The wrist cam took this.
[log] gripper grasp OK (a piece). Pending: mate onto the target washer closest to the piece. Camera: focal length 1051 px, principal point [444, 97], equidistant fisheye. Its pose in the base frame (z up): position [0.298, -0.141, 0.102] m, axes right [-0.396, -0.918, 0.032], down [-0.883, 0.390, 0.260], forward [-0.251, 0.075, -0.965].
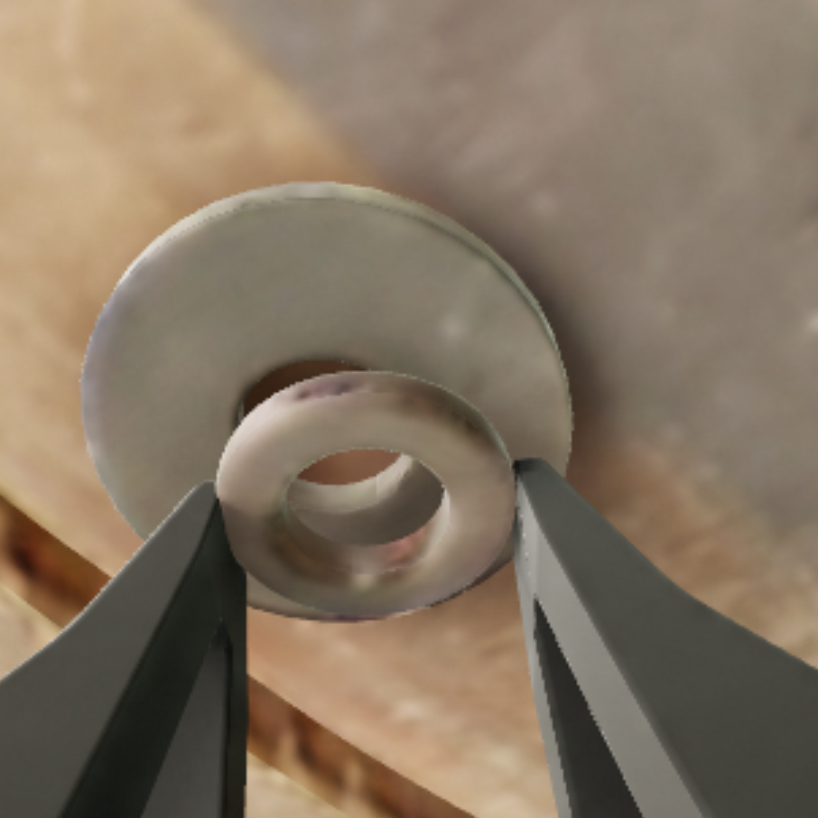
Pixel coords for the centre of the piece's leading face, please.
[365, 487]

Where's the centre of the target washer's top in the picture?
[324, 439]

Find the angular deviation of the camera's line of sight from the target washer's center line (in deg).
34 deg

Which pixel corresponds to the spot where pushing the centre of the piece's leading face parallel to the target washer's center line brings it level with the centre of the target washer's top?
[367, 446]

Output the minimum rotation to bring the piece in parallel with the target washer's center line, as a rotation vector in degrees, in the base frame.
[-1, 7, 0]

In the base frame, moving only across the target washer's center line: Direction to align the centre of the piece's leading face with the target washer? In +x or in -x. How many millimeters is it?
+x, 2.7 mm

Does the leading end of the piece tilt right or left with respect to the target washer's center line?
Left

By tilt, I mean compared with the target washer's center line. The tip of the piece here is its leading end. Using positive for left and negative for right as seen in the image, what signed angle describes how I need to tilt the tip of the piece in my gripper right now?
-4°

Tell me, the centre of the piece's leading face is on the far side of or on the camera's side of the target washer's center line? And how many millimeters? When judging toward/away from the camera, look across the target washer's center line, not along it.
Far side, 0.4 mm

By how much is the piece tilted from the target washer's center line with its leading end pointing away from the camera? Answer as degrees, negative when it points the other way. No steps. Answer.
-6

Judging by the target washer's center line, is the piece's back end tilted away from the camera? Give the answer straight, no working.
Yes

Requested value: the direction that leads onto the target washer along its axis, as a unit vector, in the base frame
[0.00, 0.00, -1.00]
